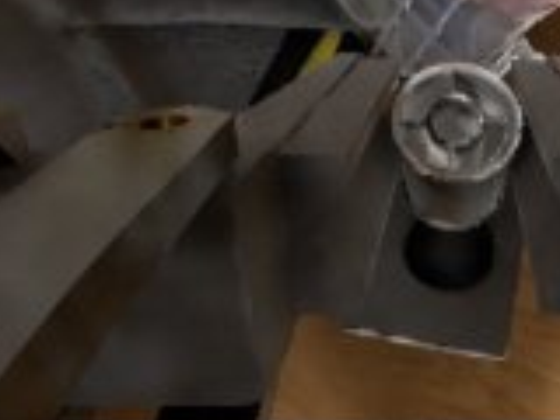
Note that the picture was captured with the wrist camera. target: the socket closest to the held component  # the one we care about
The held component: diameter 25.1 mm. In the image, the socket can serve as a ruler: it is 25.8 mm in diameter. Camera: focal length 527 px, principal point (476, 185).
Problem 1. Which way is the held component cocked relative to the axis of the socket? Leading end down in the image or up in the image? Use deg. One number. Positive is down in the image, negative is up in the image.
1

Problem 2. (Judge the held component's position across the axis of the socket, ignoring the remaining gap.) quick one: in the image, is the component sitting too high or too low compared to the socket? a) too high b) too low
a

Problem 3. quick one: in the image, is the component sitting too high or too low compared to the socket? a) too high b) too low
a
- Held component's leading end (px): (454, 180)
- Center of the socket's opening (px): (449, 241)
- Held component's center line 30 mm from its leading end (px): (455, 127)
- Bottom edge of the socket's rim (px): (449, 291)
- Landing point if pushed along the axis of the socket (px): (453, 198)
